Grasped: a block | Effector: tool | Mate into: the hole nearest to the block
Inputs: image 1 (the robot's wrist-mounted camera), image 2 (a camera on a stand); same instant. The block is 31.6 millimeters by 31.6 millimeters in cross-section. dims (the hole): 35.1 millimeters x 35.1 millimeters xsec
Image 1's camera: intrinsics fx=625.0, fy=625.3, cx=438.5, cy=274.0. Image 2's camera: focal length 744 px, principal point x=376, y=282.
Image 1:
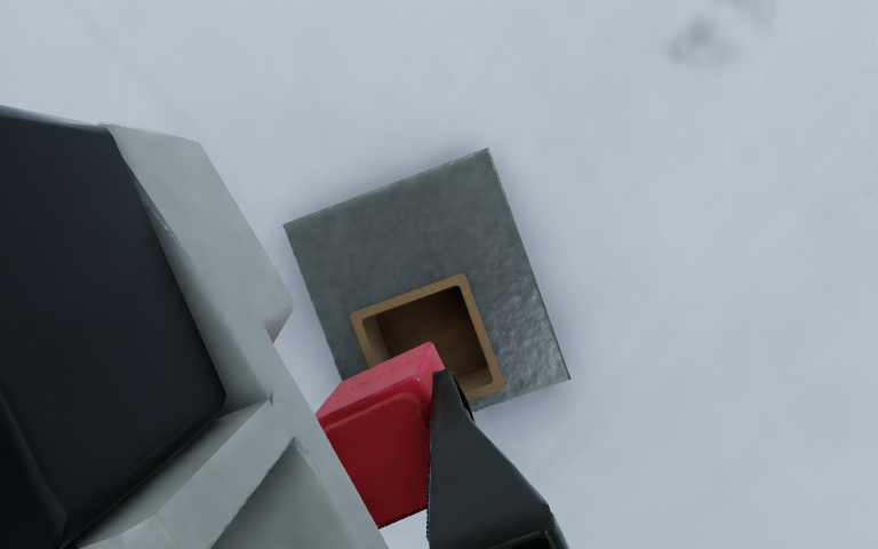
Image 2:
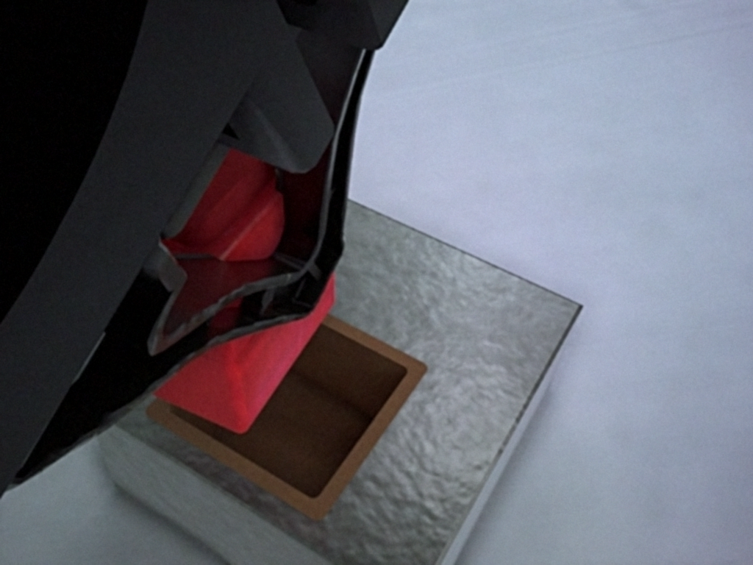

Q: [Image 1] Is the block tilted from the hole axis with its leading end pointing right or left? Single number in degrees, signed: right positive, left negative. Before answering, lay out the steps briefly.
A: Leading end at x=407, y=408
30 mm back along its center line: x=392, y=447
If it were straight, that would be at x=395, y=443
The difference has a component of 2.8 px left
At about 3.94 px/mm, that's 2.8 / 3.94 = 0.7 mm
Its tail end leans asin(0.7 / 30) = 1° that way, so its leading end points right
So: 1
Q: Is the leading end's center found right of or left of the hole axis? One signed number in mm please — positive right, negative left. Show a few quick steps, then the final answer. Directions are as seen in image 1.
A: Leading end at x=407, y=408, hole at x=427, y=350
Gap along the axis ≈ 23.6 mm
Pushed straight in, it lands at x=414, y=388
Its miss has a component of 12.8 px left
Scale that way ≈ 2.96 px/mm
Offset = 12.8 / 2.96 = 4.3 mm
So: -4.3
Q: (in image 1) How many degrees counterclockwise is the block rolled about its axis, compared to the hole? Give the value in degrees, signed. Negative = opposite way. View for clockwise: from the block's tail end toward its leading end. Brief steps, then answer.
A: Across its leading end, its midline runs from x=384, y=362 to x=430, y=454
Matched to the hole, that would run from x=388, y=360 to x=425, y=456
So it's rolled about 6° counterclockwise
So: 6
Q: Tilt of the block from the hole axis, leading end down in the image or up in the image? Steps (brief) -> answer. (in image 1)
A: Leading end at x=407, y=408
30 mm back along its center line: x=392, y=447
If it were straight, that would be at x=395, y=443
The difference has a component of 4.5 px down in the image
At about 3.87 px/mm, that's 4.5 / 3.87 = 1.2 mm
Its tail end leans asin(1.2 / 30) = 2° that way, so its leading end points up in the image
So: up
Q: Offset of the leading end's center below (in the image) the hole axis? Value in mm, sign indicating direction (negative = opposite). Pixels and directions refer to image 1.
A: 12.9
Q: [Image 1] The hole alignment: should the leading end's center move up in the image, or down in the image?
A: up
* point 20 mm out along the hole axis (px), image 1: x=422, y=363
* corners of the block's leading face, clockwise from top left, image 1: x=337, y=383, x=431, y=340, x=477, y=434, x=383, y=475
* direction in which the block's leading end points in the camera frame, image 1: [0.08, -0.11, 0.99]
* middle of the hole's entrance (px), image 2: x=292, y=388
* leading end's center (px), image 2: x=214, y=329
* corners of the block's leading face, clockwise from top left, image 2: x=191, y=243, x=337, y=298, x=243, y=436, x=80, y=362
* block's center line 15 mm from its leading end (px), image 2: x=201, y=269
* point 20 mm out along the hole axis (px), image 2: x=291, y=324
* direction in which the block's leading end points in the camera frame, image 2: [-0.03, 0.68, 0.73]
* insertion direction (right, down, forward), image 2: [-0.07, 0.68, 0.73]
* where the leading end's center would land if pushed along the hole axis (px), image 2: x=224, y=405
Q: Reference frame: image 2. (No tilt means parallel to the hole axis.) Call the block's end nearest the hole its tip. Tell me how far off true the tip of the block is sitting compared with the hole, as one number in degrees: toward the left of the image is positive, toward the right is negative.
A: -3°
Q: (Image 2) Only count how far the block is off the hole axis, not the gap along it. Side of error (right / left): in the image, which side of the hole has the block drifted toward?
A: Left
